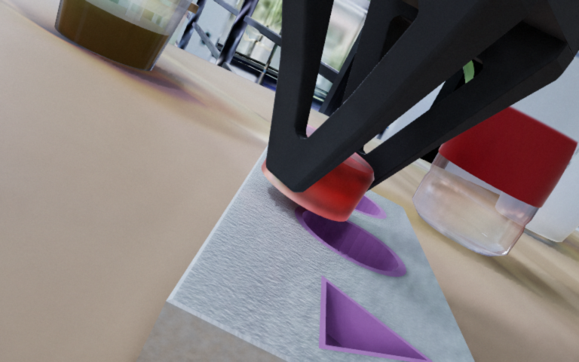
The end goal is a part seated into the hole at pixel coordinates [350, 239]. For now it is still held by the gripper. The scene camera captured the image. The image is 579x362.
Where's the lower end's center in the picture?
(305,190)

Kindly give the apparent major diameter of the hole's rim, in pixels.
110 px

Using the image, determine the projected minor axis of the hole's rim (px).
30 px

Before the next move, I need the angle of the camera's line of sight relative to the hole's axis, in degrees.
74 degrees

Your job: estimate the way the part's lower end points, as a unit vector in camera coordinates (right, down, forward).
[-0.51, 0.82, 0.28]

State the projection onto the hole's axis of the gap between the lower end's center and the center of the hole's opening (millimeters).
4.8 mm

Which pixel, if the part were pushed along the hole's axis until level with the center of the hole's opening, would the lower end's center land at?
(298,203)

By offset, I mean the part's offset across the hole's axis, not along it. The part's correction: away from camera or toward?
Toward the camera.

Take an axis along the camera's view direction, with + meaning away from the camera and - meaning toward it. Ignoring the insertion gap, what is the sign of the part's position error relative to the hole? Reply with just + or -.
+

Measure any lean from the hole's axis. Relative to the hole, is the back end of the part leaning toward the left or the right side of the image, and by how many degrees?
Toward the right side, 4 degrees

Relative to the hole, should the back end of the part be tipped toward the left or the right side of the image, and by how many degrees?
Toward the left side, 4 degrees

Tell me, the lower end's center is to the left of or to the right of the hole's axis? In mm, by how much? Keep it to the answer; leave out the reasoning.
left, 19.8 mm

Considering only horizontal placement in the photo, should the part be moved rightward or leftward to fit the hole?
It should be moved rightward.

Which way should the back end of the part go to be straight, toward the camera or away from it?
Away from the camera, by 2°.

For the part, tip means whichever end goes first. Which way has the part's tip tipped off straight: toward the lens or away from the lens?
Away from the lens, by 2°.
